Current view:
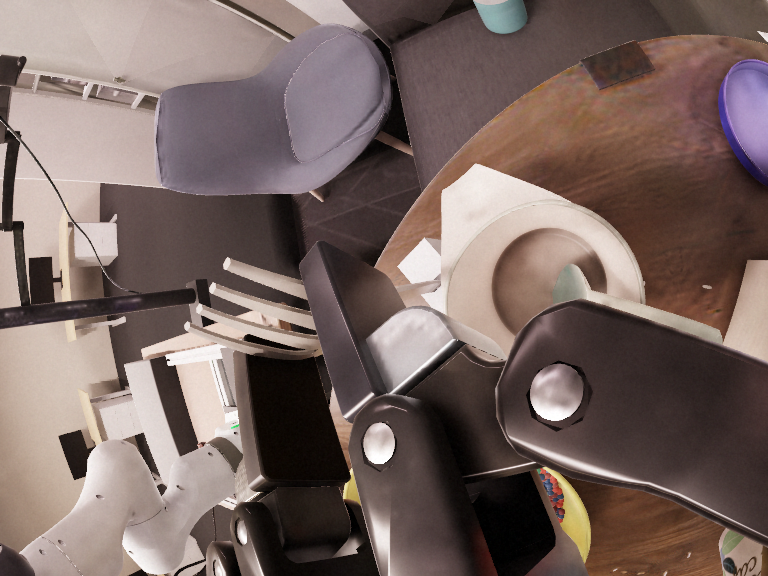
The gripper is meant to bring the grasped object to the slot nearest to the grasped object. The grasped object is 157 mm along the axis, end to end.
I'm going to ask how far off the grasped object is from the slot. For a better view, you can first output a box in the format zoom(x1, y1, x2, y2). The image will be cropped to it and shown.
zoom(380, 220, 480, 320)
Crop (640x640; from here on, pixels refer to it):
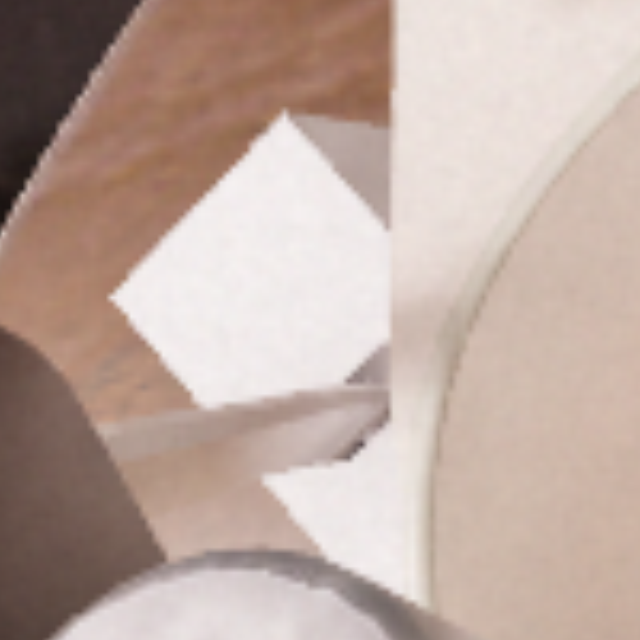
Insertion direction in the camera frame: [0.49, -0.08, 0.87]
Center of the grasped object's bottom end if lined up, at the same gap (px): [353, 405]
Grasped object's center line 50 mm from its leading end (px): [197, 468]
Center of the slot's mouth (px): [364, 403]

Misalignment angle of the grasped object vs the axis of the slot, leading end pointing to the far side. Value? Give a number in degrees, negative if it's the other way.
8

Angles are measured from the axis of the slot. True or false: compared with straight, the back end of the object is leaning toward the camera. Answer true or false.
true
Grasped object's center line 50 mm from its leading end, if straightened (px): [110, 475]
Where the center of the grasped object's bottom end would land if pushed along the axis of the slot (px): [367, 422]
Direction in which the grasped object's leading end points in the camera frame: [0.37, -0.07, 0.93]
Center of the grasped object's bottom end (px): [355, 424]
